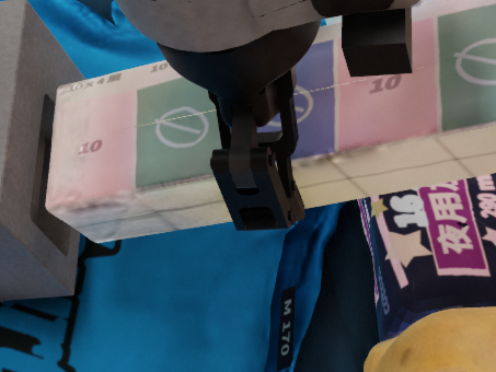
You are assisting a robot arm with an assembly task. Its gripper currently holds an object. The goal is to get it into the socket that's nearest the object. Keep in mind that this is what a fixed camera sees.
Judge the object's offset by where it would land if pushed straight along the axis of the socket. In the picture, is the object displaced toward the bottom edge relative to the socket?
No
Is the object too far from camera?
No
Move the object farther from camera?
Yes
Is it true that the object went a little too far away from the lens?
No
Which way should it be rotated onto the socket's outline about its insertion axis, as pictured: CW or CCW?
CW
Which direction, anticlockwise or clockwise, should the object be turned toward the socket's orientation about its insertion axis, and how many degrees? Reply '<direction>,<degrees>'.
clockwise,1.5
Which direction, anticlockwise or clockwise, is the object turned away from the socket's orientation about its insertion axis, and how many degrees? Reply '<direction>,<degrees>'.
anticlockwise,1.5
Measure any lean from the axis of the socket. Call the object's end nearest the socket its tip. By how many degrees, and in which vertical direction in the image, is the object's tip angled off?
5.3° down
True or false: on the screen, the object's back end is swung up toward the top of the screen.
True
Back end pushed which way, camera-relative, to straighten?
Away from the camera.
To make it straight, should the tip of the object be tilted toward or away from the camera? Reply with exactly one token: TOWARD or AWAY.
TOWARD
